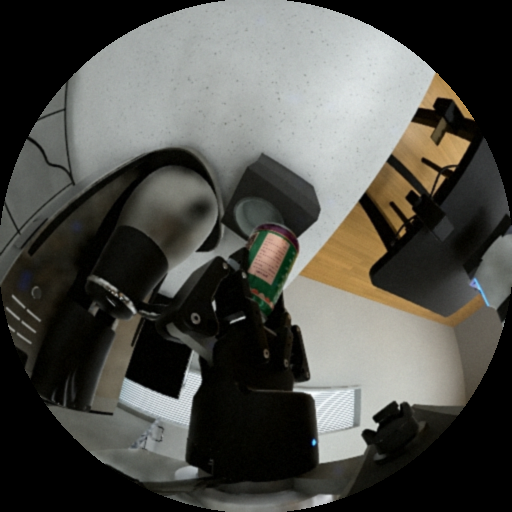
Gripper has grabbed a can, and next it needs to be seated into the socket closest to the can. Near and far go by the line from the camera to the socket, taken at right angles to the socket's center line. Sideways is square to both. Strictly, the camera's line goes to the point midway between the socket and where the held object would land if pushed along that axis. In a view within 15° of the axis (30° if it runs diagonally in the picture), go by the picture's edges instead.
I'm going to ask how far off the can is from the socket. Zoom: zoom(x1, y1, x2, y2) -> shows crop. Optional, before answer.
zoom(240, 150, 420, 330)
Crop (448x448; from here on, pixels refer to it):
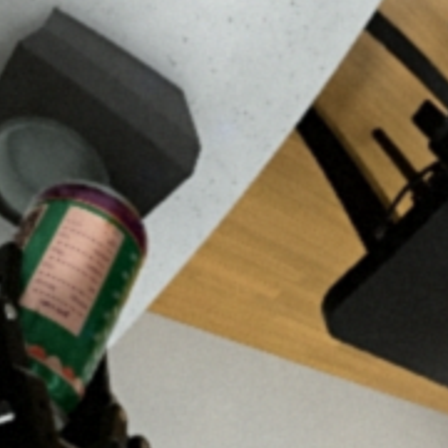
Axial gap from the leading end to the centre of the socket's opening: 10.2 mm
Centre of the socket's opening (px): (43, 179)
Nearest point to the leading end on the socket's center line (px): (34, 190)

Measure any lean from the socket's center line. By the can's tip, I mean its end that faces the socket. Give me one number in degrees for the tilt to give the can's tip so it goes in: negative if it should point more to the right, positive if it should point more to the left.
-3°
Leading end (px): (92, 221)
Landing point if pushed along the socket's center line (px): (100, 208)

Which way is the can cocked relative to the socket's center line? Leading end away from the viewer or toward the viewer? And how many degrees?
Toward, 7 deg

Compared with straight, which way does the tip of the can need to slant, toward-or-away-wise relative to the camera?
Away from the camera
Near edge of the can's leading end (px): (118, 191)
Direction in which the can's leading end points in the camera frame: [0.42, -0.75, 0.51]
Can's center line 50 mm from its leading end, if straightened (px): (48, 298)
